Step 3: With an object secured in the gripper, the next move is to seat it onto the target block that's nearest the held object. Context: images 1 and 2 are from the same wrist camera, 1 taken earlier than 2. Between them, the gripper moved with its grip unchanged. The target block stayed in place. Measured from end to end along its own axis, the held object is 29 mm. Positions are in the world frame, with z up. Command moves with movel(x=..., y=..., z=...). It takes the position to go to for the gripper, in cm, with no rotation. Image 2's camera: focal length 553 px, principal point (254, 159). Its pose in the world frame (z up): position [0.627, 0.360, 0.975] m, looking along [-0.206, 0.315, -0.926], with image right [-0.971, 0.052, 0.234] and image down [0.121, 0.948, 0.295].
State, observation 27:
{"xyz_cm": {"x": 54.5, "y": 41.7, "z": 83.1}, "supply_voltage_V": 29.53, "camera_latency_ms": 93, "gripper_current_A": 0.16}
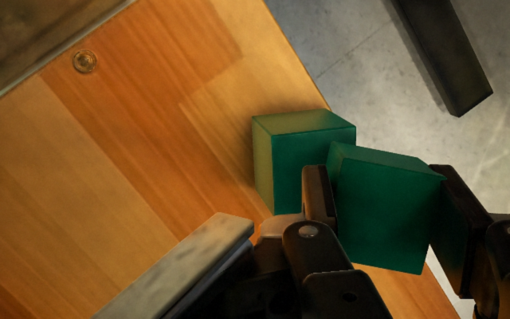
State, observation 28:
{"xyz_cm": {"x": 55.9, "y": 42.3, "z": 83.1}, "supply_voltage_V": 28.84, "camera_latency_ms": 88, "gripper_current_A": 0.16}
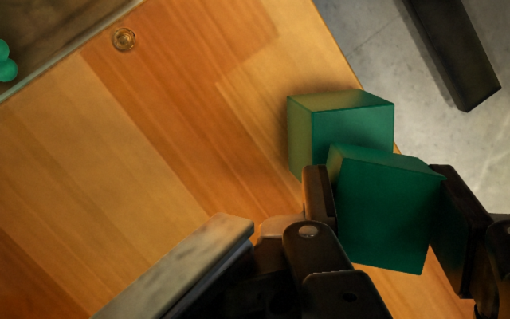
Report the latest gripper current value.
0.16 A

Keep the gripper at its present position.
movel(x=55.9, y=42.3, z=83.1)
